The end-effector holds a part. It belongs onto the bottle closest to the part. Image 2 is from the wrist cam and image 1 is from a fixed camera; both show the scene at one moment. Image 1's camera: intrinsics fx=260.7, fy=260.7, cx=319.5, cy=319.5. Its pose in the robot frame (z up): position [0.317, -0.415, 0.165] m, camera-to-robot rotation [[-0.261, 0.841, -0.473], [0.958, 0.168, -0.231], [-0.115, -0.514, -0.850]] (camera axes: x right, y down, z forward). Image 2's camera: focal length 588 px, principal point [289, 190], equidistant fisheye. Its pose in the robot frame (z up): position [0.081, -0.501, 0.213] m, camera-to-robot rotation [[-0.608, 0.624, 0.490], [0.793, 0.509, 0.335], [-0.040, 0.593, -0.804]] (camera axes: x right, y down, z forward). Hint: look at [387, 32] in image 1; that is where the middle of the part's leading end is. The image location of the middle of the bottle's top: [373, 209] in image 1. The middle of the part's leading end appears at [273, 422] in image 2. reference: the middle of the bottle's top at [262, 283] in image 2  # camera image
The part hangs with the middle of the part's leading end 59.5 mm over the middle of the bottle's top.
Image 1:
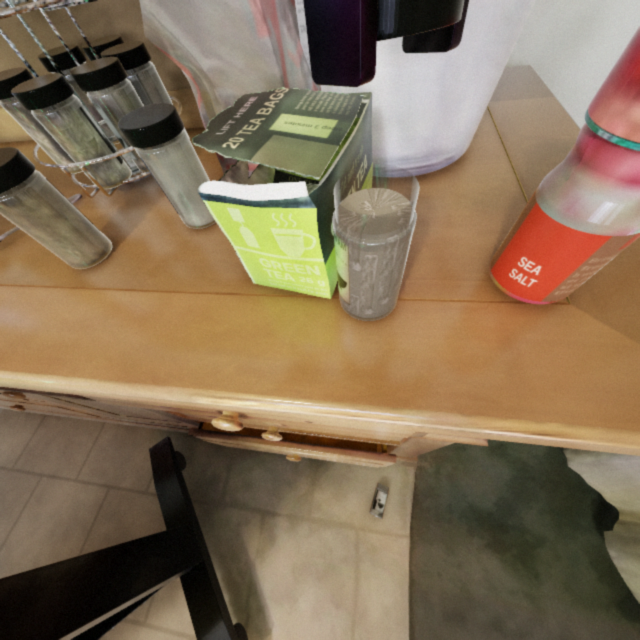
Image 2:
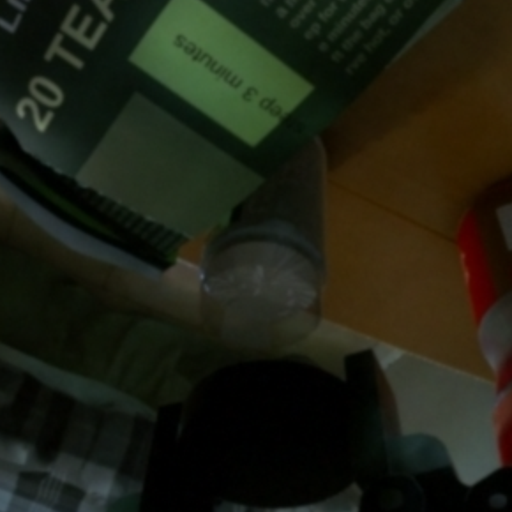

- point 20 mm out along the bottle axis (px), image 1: [376, 170]
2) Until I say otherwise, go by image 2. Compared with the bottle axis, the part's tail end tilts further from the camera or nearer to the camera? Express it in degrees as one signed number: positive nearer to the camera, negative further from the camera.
8.3
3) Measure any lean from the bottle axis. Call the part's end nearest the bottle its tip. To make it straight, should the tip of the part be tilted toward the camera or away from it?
The tip should be tilted 8.3° toward the camera.
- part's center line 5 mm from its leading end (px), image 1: [388, 9]
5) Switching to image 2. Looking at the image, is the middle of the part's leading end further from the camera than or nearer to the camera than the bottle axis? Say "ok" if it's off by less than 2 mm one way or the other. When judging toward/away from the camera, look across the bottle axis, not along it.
nearer
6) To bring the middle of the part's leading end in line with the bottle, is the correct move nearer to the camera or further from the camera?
further
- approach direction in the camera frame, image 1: [0.11, 0.51, 0.85]
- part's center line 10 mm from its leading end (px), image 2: [272, 455]
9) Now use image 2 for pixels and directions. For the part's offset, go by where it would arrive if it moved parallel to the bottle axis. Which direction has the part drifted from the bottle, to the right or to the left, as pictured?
It has drifted to the right.
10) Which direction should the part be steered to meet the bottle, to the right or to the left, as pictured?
It should be steered to the left.
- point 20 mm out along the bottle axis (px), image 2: [257, 330]
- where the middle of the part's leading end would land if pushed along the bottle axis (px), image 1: [376, 193]
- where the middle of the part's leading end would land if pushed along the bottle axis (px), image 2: [284, 259]
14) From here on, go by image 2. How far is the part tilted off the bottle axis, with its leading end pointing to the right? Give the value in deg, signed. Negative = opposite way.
-1.5
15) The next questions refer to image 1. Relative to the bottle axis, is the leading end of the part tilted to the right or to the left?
right
